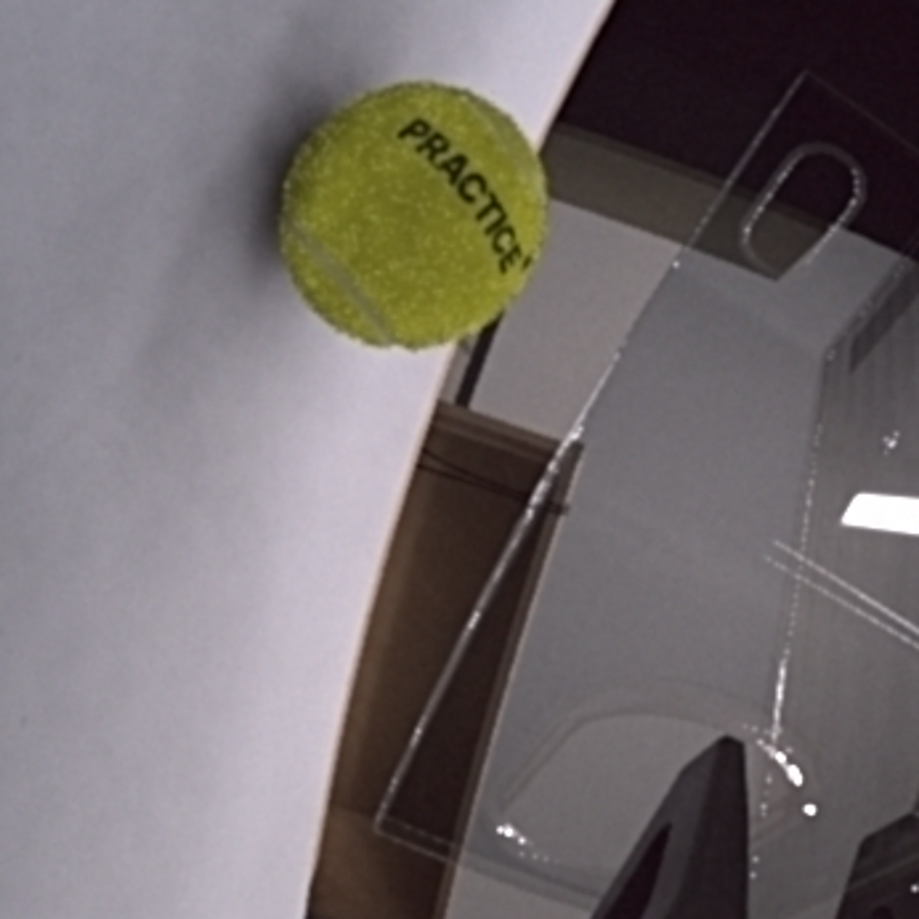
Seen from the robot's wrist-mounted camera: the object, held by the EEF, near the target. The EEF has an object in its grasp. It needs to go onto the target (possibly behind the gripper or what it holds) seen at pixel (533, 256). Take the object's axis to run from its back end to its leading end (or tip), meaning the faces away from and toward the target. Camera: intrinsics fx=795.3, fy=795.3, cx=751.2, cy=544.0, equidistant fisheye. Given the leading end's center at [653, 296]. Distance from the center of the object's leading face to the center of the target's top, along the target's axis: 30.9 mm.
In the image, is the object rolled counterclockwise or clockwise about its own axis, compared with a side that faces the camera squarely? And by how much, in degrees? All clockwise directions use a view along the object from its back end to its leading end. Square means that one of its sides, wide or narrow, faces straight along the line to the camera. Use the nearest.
28° counterclockwise
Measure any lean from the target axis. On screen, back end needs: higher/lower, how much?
Higher, 11°
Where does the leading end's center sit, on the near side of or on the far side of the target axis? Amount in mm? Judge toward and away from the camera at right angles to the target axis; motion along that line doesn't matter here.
Can't tell exactly from this view: somewhere between 3.0 mm to the near side and 15.0 mm to the far side. A closer look or another angle would help.
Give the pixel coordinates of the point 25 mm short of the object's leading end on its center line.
[740, 348]
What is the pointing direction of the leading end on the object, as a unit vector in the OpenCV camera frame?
[-0.84, -0.48, -0.26]
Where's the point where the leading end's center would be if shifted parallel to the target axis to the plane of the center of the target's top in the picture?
[535, 255]
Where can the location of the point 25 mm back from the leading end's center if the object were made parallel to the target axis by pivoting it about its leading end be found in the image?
[749, 332]
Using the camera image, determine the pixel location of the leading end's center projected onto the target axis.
[653, 297]
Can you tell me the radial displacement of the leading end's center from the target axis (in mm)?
1.7
